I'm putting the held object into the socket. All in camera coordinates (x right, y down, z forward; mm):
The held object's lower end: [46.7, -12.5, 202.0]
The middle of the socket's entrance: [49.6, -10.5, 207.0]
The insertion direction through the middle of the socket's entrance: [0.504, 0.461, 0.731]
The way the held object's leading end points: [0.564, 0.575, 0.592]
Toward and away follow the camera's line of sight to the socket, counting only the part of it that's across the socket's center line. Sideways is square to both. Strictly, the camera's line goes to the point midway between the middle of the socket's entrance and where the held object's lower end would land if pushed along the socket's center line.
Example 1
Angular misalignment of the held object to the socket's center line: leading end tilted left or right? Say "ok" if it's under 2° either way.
ok
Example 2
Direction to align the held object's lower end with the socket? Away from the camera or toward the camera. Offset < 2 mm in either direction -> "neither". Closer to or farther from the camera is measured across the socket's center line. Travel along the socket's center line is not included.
neither
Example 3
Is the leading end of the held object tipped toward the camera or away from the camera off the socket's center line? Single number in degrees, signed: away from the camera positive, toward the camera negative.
-11
